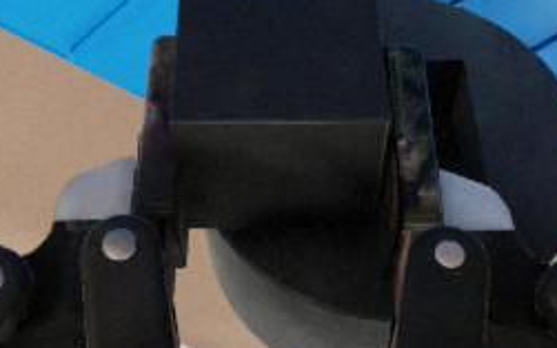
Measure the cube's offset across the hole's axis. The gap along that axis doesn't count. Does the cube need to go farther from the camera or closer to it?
Farther from the camera, by 7.2 mm.
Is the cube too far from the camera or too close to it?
Too close to the camera, by 7.2 mm.
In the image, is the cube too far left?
Yes
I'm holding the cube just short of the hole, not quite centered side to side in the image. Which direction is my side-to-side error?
Leftward.
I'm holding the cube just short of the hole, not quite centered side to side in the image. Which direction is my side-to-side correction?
Rightward.
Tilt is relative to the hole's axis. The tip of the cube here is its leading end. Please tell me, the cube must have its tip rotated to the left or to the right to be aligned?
To the right.
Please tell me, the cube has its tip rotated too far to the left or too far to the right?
Too far to the left.
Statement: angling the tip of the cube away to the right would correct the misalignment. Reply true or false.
true
